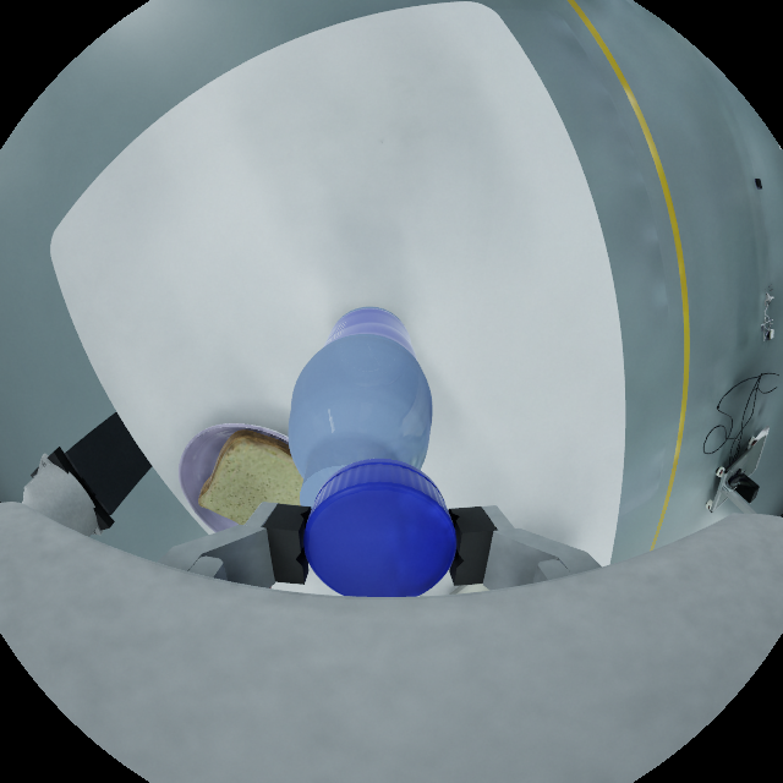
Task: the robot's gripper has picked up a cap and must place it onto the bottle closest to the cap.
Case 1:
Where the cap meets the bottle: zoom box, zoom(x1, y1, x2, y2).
zoom(210, 310, 520, 620)
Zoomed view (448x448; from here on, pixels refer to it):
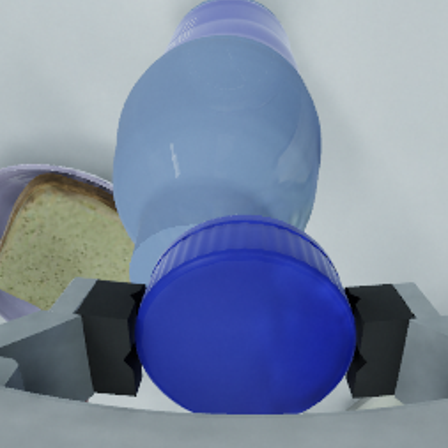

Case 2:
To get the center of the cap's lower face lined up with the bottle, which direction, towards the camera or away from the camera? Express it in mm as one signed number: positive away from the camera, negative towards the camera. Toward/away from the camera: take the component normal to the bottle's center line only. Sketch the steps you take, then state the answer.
Leading end at (244, 303), bottle at (205, 284)
Gap along the axis ≈ 7.4 mm
Pushed straight on, it lands at (244, 279)
Its miss has a component of 6.6 px towards the camera
Scale that way ≈ 3.17 px/mm
Offset = 6.6 / 3.17 = 2.1 mm
Final answer: 2.1

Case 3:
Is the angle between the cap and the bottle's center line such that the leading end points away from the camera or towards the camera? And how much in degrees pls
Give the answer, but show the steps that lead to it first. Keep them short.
If it were straight, the cap would be seen about 46° from end-on
It's seen about 29° from end-on
Its tail end leans 46 - 29 = 17° towards the camera, so its leading end points away from the camera
Final answer: 17° away

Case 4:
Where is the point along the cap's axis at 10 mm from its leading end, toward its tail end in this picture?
(244, 327)

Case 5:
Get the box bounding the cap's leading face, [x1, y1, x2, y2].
[150, 213, 340, 376]

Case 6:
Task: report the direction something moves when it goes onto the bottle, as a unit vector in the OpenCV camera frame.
[-0.04, -0.39, 0.92]

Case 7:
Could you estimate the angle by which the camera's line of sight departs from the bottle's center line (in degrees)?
44

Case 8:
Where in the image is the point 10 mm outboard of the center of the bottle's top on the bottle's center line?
(203, 317)

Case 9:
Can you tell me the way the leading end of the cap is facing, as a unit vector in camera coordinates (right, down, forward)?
[-0.03, -0.10, 0.99]

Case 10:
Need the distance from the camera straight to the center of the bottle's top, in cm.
10.5 cm

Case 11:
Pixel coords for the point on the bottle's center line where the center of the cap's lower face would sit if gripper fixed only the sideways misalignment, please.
(203, 308)

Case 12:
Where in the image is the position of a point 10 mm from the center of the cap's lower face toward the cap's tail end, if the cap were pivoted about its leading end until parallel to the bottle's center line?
(245, 339)
